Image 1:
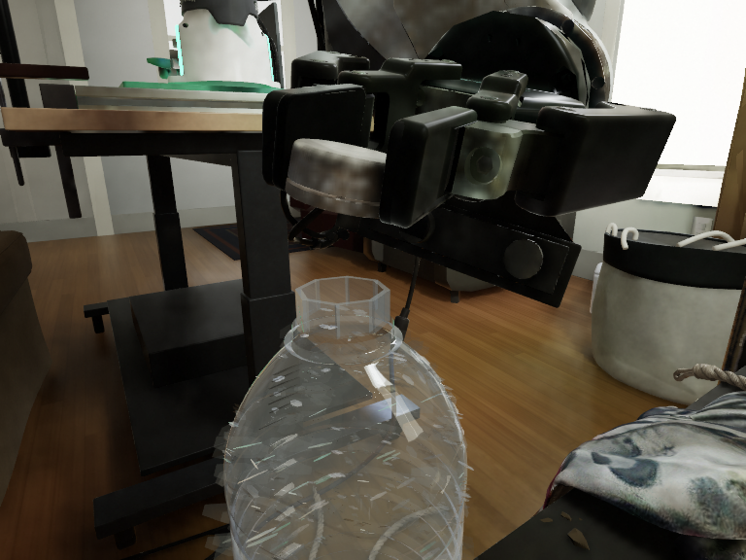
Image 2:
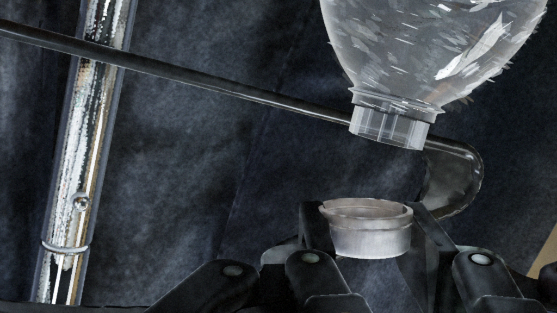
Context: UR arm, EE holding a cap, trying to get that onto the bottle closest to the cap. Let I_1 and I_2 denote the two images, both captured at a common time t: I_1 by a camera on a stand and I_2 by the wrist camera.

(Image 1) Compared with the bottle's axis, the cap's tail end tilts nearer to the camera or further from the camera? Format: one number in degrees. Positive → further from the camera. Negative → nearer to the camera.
-5.1

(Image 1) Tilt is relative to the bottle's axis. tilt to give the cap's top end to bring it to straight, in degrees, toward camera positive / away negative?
-5.1°

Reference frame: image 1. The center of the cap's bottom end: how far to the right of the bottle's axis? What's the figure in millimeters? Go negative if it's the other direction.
+1

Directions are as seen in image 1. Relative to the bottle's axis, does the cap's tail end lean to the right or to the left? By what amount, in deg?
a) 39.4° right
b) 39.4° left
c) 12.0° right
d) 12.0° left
c

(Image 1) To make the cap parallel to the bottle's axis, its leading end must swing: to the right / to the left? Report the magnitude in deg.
right, 12.0°

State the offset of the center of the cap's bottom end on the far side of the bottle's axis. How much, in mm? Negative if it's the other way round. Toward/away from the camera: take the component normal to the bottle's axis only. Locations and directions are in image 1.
+5

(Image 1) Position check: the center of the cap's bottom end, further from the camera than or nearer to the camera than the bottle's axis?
further
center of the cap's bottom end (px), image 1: [344, 200]
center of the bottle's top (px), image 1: [342, 289]
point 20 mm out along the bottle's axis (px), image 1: [340, 207]
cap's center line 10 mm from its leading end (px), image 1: [352, 158]
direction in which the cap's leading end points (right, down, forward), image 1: [-0.21, 0.91, 0.35]
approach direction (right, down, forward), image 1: [0.01, 0.96, 0.29]
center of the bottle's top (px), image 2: [384, 140]
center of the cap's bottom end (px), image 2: [364, 207]
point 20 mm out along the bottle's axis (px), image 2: [367, 202]
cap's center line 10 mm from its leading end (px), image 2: [363, 239]
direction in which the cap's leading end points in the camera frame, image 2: [0.01, -0.99, -0.13]
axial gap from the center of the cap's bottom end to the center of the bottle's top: 21 mm
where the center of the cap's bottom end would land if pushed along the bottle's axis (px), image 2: [383, 141]
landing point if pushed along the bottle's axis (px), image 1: [346, 283]
